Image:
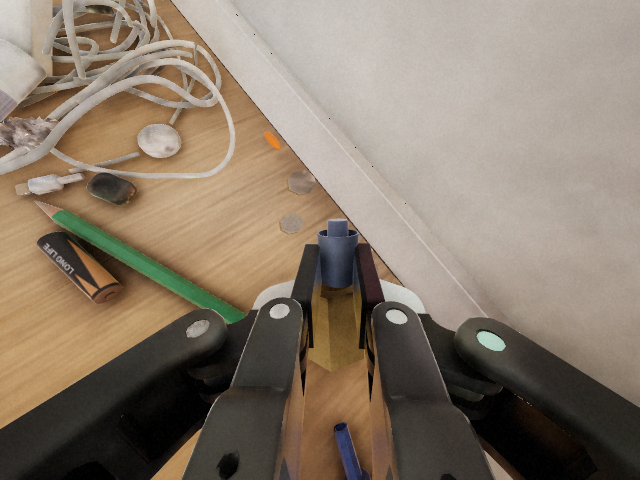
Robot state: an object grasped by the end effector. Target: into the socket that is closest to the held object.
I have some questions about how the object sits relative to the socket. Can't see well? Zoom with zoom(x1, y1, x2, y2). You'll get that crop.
zoom(250, 200, 430, 380)
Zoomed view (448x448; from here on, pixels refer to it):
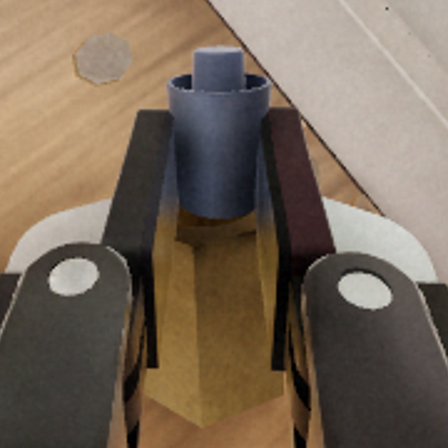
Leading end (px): (219, 201)
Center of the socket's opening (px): (201, 200)
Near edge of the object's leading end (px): (220, 219)
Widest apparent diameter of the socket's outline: 109 px
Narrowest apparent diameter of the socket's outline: 48 px
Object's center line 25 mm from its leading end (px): (218, 67)
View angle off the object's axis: 66°
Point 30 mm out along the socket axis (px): (195, 64)
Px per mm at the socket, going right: 4.6
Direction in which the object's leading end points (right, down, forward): [0.03, 0.97, 0.24]
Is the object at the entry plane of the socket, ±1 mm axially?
No
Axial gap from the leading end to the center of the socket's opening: 7.2 mm
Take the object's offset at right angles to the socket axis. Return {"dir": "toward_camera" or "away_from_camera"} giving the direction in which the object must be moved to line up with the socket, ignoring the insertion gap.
{"dir": "away_from_camera"}
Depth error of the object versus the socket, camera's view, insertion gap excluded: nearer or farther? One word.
nearer
